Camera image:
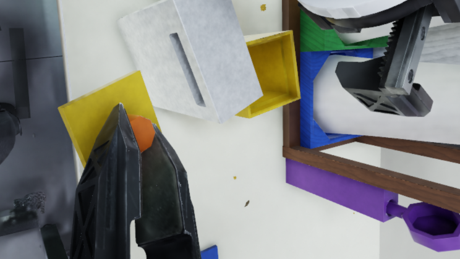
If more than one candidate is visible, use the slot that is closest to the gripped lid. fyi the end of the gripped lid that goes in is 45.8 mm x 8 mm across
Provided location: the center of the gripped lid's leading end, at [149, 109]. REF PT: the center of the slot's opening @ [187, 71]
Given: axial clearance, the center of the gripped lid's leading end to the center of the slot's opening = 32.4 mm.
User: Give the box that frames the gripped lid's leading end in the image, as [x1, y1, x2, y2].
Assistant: [133, 70, 167, 146]
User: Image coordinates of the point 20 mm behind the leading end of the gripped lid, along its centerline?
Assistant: [120, 126]
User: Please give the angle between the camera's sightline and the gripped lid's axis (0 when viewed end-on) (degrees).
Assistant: 60
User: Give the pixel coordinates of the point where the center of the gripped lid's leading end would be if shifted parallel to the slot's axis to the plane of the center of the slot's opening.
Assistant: [194, 82]
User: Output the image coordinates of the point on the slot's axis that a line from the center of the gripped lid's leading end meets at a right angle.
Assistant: [142, 97]
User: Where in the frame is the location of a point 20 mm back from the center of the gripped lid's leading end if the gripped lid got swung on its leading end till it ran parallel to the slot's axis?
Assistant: [119, 127]
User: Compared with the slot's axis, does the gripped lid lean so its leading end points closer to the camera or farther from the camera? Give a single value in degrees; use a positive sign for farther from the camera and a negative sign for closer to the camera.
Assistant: 11
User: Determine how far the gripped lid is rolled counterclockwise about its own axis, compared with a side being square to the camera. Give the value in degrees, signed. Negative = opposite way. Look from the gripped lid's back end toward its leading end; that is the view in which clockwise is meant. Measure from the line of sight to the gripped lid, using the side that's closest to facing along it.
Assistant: -21
